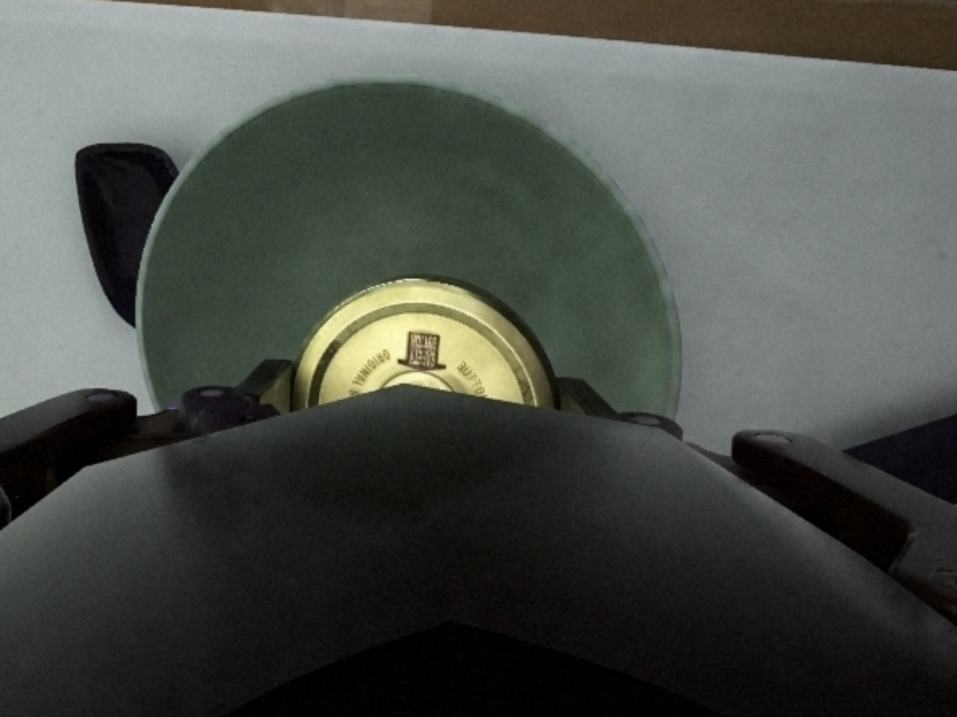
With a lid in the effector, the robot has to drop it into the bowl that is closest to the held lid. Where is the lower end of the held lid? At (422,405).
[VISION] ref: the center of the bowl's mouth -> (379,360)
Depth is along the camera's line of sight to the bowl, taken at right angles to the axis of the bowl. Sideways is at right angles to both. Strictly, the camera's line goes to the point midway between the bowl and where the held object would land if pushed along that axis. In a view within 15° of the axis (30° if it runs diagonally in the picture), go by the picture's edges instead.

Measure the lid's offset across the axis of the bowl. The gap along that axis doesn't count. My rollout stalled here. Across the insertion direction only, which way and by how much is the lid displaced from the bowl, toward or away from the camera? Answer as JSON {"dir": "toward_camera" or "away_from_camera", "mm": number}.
{"dir": "away_from_camera", "mm": 1}
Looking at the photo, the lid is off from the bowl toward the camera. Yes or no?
No
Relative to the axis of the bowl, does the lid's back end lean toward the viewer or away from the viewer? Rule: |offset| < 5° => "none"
Toward
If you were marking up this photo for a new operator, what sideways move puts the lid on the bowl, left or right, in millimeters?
Left, 15 mm
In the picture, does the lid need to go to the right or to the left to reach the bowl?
It needs to go to the left.
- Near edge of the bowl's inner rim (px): (498,108)
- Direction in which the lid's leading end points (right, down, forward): [0.20, -0.05, 0.98]
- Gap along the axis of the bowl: 0.009 m
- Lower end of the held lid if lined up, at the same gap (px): (371,374)
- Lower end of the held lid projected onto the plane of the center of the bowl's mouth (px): (428,390)
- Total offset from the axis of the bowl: 0.015 m
